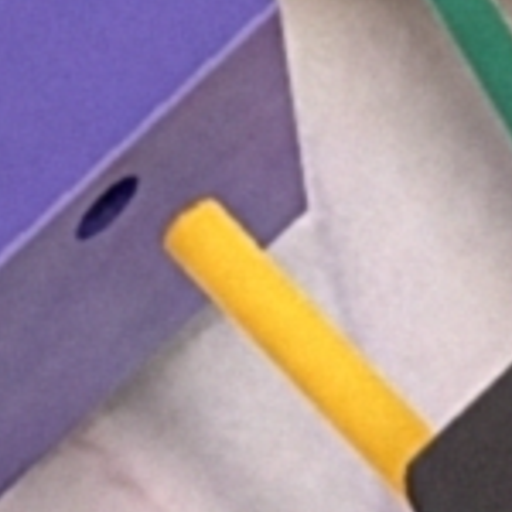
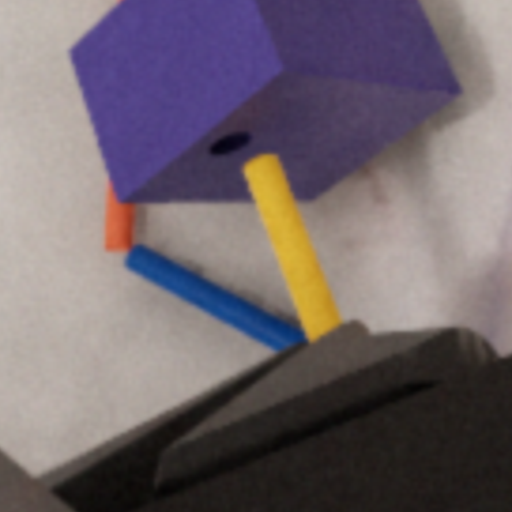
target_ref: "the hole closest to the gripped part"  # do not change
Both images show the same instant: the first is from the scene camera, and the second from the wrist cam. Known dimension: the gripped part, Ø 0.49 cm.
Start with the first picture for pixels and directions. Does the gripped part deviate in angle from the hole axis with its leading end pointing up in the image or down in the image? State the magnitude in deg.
up, 3 degrees
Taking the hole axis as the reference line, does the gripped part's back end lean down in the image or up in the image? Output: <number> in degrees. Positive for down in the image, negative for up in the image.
3
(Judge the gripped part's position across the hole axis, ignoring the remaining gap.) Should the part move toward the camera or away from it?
toward
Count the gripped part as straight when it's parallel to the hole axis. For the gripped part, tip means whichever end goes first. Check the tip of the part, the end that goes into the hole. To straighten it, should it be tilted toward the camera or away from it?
Away from it
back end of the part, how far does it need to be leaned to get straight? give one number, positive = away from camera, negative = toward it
-3°
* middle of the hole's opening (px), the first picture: (107, 207)
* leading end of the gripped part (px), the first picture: (186, 220)
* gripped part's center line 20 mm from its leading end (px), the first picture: (378, 423)
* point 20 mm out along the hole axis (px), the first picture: (306, 398)
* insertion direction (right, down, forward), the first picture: [-0.67, -0.67, 0.32]
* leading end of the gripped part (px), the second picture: (259, 160)
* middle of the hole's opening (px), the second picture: (230, 143)
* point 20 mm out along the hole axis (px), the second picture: (281, 278)
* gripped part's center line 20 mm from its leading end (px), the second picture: (314, 301)
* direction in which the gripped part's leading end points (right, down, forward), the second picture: [-0.38, -0.86, 0.33]
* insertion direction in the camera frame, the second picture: [-0.38, -0.84, 0.39]
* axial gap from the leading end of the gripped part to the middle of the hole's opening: 5 mm
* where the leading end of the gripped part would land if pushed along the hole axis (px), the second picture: (248, 131)
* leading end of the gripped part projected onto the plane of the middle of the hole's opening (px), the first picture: (141, 178)
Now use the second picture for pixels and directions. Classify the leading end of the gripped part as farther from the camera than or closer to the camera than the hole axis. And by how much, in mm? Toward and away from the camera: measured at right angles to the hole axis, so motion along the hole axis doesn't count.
closer, 2 mm
